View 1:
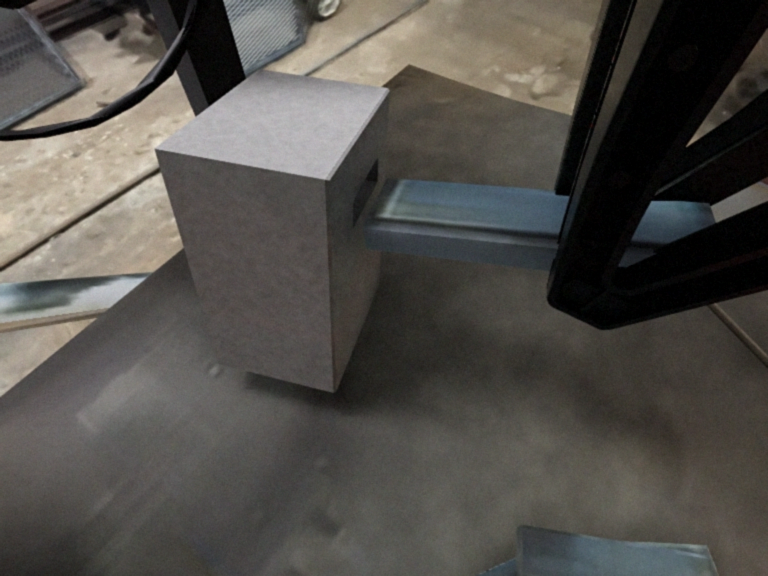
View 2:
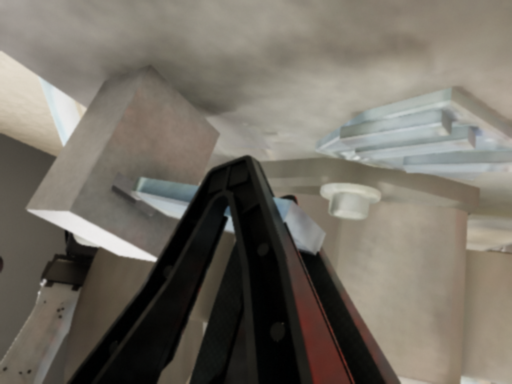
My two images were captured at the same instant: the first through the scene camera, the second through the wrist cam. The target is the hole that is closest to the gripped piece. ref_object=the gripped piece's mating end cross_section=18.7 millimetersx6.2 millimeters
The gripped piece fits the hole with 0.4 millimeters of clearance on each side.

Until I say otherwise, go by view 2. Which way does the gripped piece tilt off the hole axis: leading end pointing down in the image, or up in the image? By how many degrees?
7 degrees up
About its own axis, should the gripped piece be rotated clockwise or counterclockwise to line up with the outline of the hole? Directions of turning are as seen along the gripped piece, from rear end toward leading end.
Clockwise
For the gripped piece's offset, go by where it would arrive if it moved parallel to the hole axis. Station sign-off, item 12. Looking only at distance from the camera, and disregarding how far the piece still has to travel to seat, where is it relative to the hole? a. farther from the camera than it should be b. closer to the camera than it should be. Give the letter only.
a
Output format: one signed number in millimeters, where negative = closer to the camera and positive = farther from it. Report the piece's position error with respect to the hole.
5
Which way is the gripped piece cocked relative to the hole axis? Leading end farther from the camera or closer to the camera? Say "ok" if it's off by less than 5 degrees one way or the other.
ok
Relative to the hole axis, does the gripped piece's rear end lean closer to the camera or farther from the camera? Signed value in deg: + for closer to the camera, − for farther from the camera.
+2
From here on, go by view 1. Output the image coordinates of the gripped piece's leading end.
(377, 210)
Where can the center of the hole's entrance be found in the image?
(366, 190)
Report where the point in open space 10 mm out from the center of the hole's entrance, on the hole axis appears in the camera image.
(411, 198)
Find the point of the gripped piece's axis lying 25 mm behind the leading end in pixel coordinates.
(497, 222)
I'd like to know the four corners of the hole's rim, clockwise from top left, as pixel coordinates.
(378, 155), (377, 182), (353, 228), (353, 200)
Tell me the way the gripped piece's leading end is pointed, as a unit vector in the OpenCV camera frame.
[-0.96, -0.13, 0.26]
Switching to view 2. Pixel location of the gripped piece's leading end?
(154, 197)
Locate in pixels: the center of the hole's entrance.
(136, 195)
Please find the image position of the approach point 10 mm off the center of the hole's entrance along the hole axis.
(153, 195)
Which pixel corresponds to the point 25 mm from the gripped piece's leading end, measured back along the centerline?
(201, 208)
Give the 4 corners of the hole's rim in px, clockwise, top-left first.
(118, 171), (160, 200), (152, 217), (108, 189)
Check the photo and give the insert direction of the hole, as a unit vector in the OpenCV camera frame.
[-0.78, 0.01, 0.62]
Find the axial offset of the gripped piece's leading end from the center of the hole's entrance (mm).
4
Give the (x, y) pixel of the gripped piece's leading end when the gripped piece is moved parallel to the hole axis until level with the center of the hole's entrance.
(147, 197)
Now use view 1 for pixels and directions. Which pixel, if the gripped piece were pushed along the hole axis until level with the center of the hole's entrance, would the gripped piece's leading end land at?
(360, 207)
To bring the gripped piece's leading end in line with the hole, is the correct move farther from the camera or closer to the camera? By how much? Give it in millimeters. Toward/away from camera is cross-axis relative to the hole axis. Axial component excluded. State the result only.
3 mm farther
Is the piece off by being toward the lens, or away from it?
Toward the lens, 3 mm.
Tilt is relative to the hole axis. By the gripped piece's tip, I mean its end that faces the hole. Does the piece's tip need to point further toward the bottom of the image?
No
